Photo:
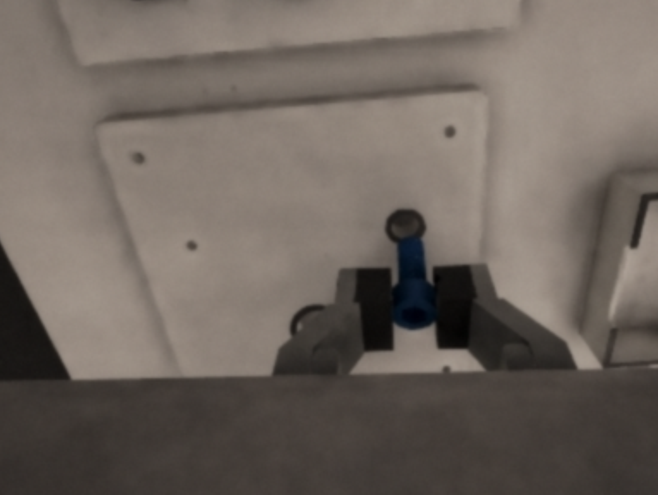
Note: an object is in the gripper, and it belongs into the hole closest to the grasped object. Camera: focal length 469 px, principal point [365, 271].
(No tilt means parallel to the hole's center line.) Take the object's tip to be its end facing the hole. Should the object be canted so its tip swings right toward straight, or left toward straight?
Left

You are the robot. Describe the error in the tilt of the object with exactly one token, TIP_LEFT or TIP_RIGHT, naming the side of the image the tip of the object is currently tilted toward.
TIP_RIGHT

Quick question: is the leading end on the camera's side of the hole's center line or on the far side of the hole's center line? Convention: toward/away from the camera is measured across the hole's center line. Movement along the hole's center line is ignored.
Far side

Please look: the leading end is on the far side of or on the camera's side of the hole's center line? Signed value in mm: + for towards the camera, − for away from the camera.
-3.7

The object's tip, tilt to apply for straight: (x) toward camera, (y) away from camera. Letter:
y

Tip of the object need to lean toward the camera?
No

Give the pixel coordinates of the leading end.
[410, 244]

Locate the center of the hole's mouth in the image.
[405, 227]

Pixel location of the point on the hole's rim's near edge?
[402, 214]

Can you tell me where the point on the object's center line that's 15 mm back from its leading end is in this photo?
[411, 279]

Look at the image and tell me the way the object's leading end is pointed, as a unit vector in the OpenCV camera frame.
[0.03, -0.70, 0.71]

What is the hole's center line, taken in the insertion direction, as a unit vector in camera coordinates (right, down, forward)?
[-0.03, -0.50, 0.87]

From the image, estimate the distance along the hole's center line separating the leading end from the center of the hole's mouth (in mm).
5.5

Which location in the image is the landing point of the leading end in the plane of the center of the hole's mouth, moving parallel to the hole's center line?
[408, 237]
